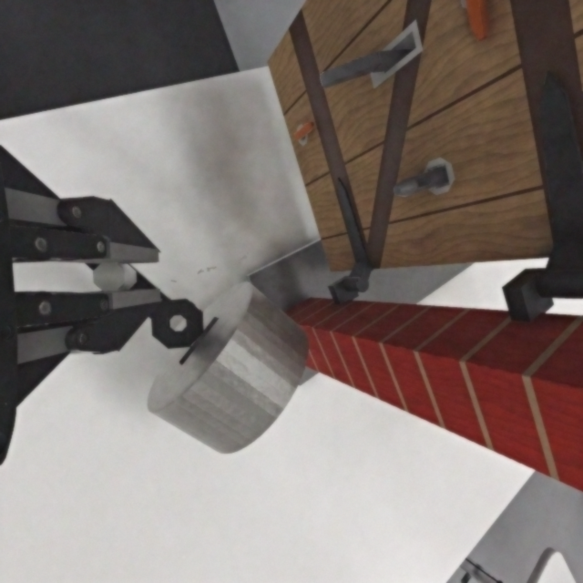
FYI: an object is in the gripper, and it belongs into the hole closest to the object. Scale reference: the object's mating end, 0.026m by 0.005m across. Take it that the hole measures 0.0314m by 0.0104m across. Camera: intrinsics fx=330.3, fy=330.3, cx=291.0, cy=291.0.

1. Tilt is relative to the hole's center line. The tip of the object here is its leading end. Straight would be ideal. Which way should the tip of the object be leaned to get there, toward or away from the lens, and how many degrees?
Away from the lens, 10°
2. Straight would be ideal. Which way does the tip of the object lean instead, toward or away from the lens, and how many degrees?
Toward the lens, 10°
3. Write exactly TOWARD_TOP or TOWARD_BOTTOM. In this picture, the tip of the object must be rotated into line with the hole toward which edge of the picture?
TOWARD_TOP
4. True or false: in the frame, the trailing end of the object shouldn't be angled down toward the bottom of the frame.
False
